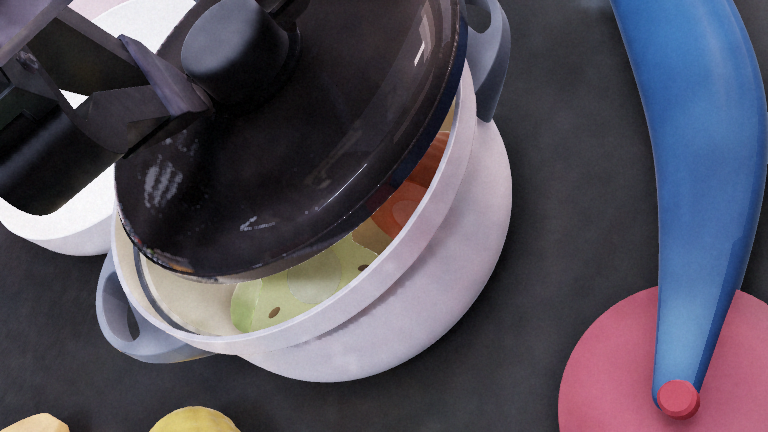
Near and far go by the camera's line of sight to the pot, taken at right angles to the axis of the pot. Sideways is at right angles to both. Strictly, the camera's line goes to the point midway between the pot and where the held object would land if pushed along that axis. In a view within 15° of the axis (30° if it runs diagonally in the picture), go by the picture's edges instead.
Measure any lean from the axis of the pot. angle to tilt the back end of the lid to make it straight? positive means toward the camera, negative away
+2°
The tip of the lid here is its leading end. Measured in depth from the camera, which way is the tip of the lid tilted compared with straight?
Toward the camera
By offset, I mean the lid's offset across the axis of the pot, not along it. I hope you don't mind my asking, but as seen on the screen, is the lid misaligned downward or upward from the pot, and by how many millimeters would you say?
Upward, 11.9 mm
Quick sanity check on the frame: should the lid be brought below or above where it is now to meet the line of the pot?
Below
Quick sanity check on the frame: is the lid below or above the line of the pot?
Above
